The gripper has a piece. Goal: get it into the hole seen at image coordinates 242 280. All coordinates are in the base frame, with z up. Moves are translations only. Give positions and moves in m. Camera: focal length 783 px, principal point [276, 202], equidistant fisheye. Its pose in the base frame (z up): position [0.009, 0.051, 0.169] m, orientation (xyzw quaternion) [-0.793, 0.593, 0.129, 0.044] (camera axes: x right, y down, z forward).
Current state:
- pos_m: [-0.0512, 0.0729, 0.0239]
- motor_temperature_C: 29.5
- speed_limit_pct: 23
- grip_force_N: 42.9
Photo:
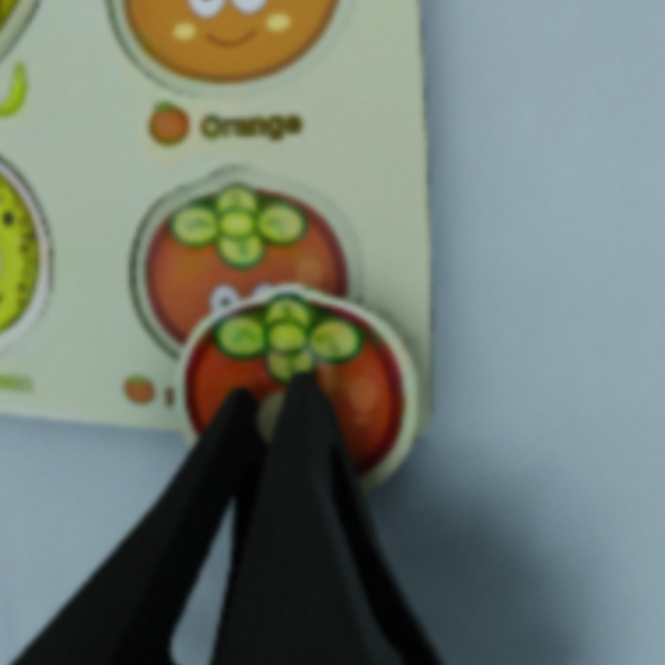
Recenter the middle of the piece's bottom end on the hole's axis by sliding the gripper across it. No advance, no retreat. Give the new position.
[-0.0330, 0.0926, 0.0239]

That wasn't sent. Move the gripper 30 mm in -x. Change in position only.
[-0.0300, 0.0000, 0.0000]
